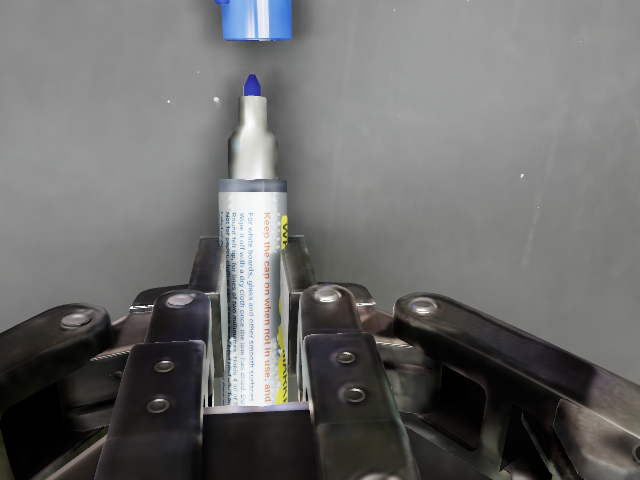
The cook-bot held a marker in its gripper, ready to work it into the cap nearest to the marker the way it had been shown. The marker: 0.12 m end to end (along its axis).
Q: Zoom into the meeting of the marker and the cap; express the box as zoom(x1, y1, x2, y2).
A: zoom(140, 0, 330, 190)
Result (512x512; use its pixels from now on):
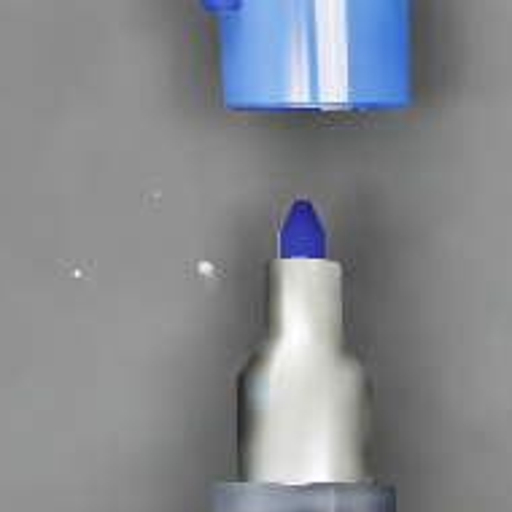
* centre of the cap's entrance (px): (317, 108)
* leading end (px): (302, 198)
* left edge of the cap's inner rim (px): (247, 108)
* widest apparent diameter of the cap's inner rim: 137 px
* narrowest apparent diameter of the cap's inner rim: 3 px
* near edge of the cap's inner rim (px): (317, 106)
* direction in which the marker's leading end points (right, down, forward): [0.00, -1.00, -0.07]
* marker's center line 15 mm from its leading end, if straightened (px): (309, 355)
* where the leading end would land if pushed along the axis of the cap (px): (298, 107)
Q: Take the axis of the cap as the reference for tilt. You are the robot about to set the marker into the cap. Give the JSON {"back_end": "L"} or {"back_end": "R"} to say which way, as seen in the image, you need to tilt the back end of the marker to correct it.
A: {"back_end": "R"}
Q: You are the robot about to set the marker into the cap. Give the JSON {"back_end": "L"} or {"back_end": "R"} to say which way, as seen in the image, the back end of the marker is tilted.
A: {"back_end": "L"}
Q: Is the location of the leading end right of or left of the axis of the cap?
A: left
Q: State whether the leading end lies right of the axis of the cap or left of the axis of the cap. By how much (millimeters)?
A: 2 mm left
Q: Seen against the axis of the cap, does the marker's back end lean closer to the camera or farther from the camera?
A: closer
